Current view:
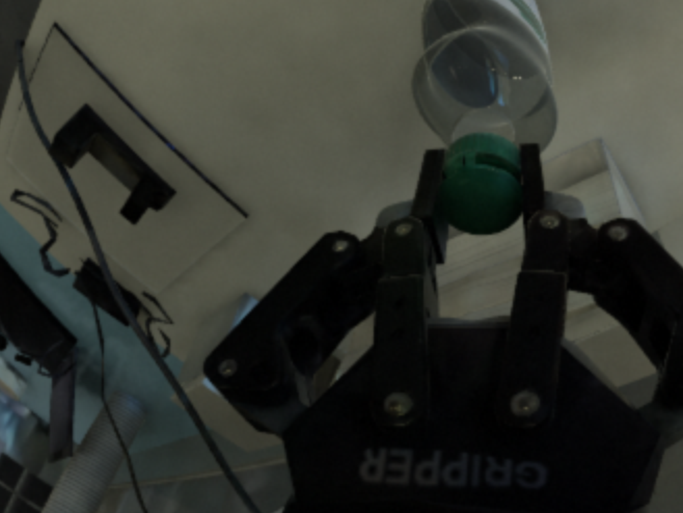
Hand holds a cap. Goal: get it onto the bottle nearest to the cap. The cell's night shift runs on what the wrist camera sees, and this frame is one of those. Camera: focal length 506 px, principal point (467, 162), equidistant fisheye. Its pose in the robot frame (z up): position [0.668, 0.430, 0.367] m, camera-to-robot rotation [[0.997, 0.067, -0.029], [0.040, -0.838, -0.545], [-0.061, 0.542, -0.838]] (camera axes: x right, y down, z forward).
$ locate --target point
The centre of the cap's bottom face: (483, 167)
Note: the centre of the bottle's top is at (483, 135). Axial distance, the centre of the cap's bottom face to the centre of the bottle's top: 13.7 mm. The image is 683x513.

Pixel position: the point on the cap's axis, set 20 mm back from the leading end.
(480, 202)
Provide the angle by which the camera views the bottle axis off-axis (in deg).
30°
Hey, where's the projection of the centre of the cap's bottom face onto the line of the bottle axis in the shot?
(482, 154)
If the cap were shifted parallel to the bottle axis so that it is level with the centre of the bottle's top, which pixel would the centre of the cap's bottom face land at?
(484, 147)
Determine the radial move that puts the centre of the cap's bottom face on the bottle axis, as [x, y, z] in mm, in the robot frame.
[-0.6, 5.5, 0.0]
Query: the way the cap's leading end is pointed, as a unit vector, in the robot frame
[0.00, 0.01, -1.00]
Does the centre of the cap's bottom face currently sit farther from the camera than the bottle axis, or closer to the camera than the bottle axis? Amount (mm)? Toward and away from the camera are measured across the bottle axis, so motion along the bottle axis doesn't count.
Farther, 5.5 mm
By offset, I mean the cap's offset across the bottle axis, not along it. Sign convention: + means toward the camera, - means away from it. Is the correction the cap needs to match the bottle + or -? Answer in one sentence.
The correction is +.
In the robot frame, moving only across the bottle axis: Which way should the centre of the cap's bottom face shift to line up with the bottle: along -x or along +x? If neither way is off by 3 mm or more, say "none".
none
